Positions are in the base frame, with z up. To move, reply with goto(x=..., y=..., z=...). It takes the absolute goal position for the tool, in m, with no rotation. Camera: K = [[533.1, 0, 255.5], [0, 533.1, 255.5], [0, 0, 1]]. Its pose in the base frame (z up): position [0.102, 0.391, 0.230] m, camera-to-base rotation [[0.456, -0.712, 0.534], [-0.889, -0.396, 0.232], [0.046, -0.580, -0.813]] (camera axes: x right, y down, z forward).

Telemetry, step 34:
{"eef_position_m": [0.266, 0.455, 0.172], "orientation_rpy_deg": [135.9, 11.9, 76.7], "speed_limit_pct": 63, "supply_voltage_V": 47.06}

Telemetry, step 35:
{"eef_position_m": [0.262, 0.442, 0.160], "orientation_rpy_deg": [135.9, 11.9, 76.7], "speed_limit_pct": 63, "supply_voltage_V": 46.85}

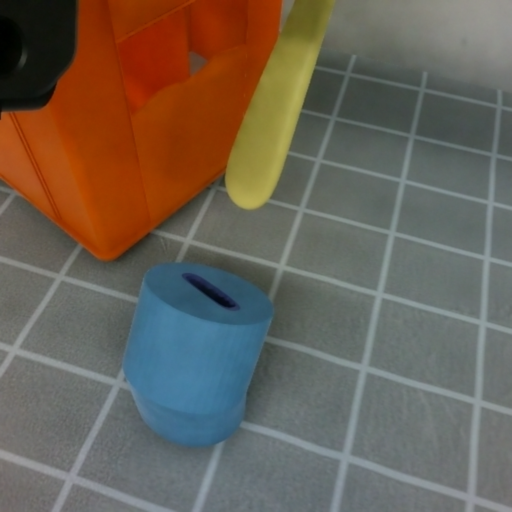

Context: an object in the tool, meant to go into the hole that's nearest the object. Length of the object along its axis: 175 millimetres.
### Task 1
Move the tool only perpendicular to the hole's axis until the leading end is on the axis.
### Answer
goto(x=0.256, y=0.441, z=0.164)
